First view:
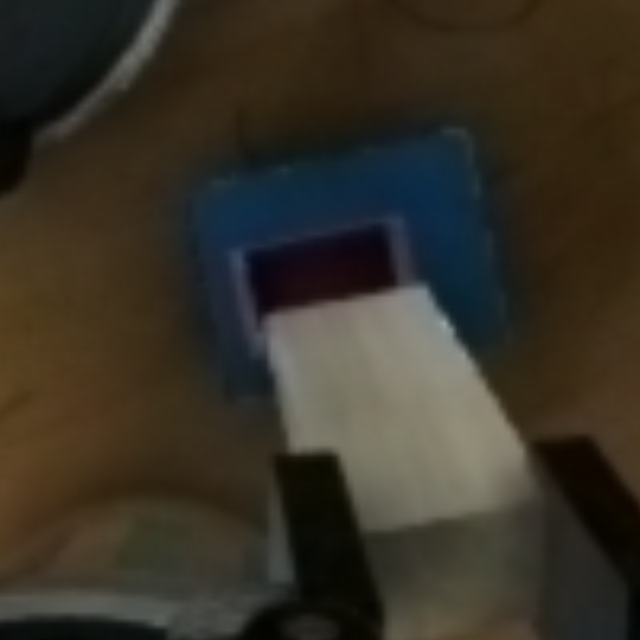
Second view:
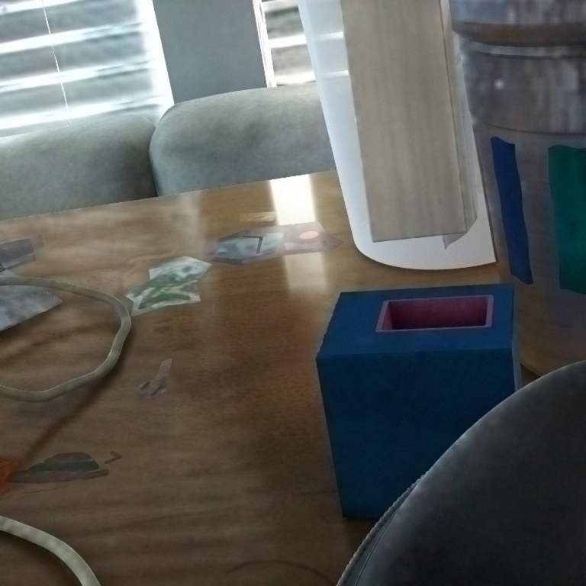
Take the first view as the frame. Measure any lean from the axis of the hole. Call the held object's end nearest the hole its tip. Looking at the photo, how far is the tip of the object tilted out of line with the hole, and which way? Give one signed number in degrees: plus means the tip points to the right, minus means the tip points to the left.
-5°

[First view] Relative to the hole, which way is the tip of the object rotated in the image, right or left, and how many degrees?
Left, 5 degrees

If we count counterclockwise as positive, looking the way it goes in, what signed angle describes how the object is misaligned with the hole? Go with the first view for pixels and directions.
-3°

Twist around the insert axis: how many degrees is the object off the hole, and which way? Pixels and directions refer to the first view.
3°, clockwise

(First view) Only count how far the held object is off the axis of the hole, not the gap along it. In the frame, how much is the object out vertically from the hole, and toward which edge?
7 mm, toward the bottom edge

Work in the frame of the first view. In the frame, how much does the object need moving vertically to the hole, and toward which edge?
7 mm, toward the top edge

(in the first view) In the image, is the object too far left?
No

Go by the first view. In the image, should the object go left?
Yes

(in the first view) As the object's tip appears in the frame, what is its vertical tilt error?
Tip tilted up

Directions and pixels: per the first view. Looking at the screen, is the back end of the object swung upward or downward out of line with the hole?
downward

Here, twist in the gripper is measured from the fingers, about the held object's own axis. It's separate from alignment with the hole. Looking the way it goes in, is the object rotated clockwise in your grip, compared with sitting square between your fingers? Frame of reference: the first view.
No

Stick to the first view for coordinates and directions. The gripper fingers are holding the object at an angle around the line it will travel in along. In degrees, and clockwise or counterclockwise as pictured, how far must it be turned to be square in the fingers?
8 degrees, clockwise

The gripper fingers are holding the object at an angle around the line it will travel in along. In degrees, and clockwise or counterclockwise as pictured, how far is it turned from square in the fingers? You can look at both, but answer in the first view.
8 degrees, counterclockwise
